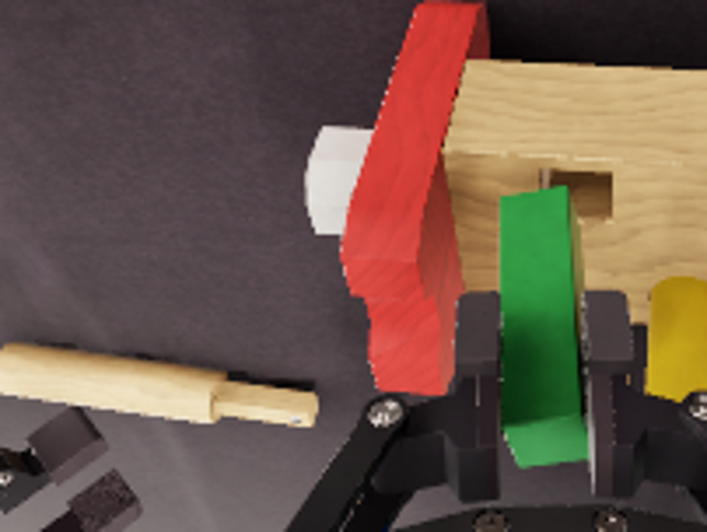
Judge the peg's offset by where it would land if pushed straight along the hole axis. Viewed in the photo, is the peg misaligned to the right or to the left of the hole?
Left
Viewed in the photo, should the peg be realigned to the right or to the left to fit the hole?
Right
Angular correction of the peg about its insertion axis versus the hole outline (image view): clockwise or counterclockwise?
clockwise
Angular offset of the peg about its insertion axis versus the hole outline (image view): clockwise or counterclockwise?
counterclockwise
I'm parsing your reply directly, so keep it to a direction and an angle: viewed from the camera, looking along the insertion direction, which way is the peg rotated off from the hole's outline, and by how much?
counterclockwise 10°
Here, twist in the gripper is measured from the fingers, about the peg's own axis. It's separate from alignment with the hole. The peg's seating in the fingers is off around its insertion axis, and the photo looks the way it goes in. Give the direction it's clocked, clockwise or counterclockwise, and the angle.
counterclockwise, 13°
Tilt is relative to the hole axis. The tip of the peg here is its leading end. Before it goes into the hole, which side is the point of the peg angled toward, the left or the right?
It's angled toward the left.
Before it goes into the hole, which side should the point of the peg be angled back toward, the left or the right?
It should be angled back toward the right.
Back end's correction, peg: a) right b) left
b
